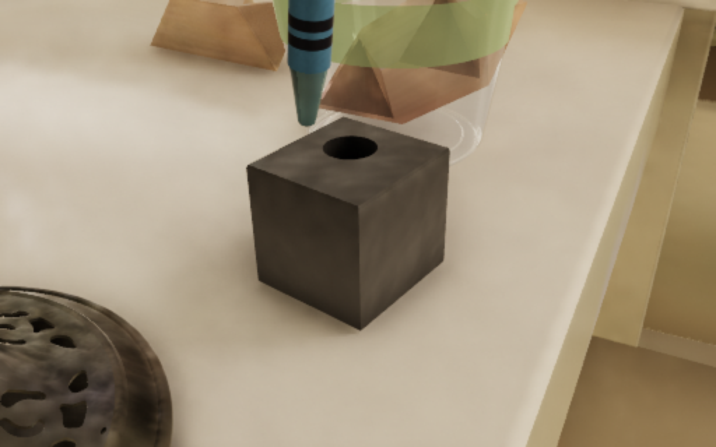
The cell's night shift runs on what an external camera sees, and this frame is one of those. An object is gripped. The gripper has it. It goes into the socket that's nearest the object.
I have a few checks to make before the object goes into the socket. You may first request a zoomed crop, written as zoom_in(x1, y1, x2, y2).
zoom_in(170, 0, 440, 270)
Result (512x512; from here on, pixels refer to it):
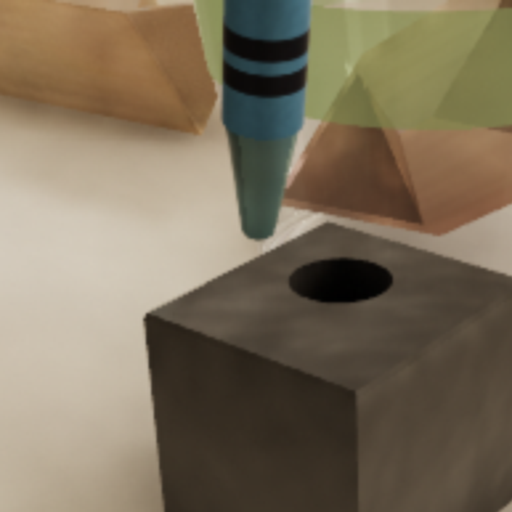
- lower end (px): x=258, y=233
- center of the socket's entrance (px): x=340, y=280
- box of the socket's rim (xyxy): [288, 258, 393, 303]
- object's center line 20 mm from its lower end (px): x=265, y=47
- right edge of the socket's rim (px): x=392, y=278
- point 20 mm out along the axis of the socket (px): x=336, y=96
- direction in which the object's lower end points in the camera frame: [-0.08, 0.76, 0.65]
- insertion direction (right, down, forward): [0.02, 0.85, 0.52]
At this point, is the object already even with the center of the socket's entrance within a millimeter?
no
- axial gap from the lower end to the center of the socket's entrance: 8 mm
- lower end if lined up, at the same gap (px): x=339, y=213
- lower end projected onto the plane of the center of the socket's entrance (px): x=261, y=301
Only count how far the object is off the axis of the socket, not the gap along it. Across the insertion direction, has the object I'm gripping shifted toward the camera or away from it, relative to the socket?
It has shifted toward the camera.
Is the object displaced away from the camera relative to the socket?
No
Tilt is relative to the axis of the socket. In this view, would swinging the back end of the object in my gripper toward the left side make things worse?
No
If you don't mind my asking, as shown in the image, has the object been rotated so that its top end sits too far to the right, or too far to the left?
Its top end sits 5° too far to the right.
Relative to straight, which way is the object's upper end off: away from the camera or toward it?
Its upper end is off toward the camera.
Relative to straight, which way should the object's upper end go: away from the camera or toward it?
Its upper end should go away from the camera.
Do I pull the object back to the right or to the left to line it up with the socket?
right
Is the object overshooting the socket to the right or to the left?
left
